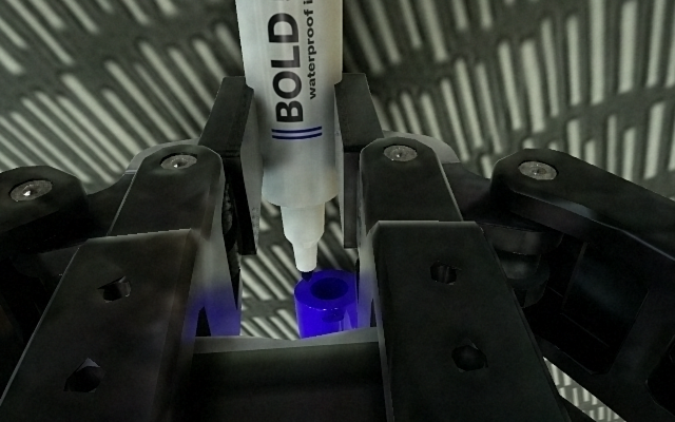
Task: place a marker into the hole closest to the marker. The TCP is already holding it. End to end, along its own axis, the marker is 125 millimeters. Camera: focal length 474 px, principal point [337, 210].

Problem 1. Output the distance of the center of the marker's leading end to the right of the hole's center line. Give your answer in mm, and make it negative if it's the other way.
-7

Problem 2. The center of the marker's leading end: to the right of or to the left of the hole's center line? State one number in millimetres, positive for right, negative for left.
-7

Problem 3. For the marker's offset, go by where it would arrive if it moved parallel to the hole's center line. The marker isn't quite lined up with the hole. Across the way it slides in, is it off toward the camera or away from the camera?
toward

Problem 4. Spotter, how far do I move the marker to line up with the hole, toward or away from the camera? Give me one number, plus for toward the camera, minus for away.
-1 mm

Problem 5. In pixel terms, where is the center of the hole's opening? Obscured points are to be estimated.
[329, 288]

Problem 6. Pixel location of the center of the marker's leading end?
[307, 281]

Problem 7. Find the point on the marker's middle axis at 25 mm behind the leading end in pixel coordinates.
[303, 225]

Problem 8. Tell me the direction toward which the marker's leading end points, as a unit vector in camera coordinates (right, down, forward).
[0.00, 0.73, 0.68]

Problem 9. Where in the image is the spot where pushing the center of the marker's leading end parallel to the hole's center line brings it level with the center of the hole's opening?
[308, 291]

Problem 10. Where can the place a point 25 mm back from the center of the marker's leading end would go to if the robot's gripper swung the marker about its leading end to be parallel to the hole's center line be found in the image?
[304, 225]
